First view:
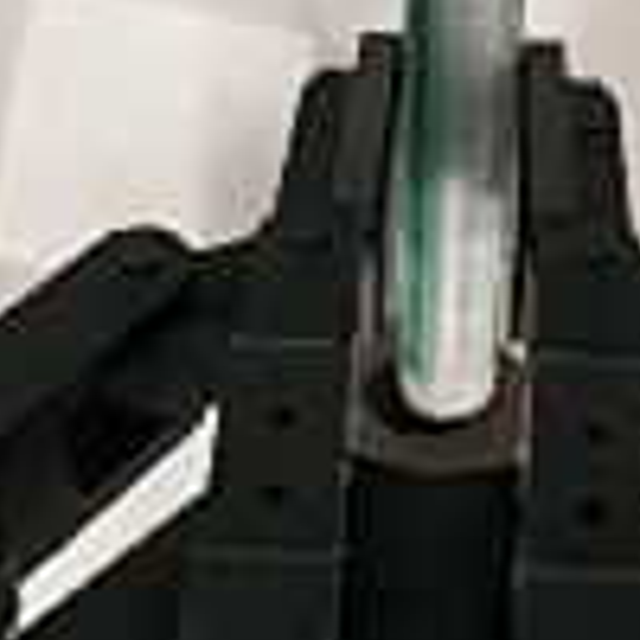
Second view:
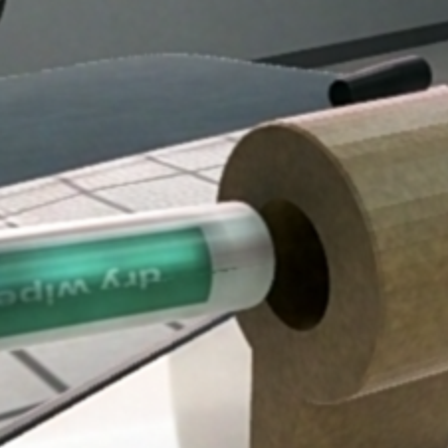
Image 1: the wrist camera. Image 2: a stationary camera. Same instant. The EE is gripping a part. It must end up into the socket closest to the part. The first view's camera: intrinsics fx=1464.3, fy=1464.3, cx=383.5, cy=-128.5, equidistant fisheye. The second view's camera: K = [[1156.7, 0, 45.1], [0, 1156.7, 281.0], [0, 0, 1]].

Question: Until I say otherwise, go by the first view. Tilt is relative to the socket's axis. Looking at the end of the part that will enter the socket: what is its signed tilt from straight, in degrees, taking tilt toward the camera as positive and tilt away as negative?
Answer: -6°

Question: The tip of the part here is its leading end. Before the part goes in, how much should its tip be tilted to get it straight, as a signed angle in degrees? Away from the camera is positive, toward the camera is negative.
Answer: -6°

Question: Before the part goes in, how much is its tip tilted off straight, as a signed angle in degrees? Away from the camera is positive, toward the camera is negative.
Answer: +6°

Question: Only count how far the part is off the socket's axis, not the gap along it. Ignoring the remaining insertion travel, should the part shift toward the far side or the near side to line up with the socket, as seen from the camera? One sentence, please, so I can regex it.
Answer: It should shift toward the far side.

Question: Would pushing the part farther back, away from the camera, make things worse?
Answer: No

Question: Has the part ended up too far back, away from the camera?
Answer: No

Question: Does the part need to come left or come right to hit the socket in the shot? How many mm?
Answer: Left, 3.6 mm

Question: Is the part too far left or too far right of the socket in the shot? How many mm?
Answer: Right, 3.6 mm

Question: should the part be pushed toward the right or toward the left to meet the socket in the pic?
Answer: toward the left

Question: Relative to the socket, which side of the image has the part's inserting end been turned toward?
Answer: Right

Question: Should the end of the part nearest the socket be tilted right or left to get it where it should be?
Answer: left

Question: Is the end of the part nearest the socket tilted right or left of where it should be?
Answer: right
